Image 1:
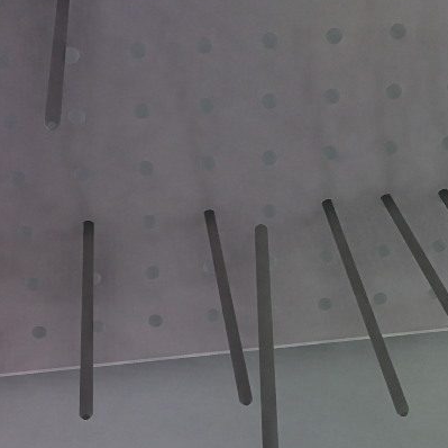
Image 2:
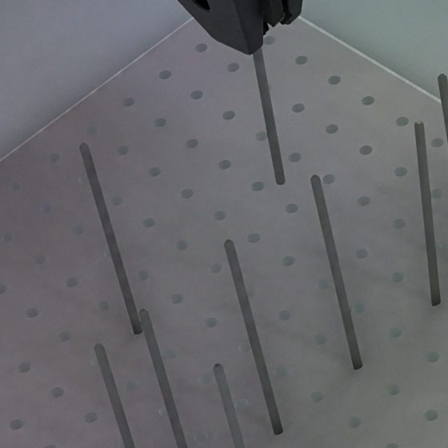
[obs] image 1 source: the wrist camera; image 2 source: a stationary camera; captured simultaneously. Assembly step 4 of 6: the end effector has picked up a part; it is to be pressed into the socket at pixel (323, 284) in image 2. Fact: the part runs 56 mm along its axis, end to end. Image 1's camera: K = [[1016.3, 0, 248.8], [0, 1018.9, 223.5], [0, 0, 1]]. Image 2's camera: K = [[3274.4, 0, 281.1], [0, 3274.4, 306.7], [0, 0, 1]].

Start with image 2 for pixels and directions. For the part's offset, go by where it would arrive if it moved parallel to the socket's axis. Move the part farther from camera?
Yes
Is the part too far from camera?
No
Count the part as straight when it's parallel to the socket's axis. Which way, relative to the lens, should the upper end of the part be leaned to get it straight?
Away from the lens
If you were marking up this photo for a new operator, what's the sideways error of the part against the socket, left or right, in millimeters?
Left, 3.2 mm
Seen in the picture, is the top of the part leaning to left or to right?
right
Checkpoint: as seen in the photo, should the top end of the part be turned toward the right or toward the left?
left
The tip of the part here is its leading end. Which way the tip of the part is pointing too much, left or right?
It points too much to the left.
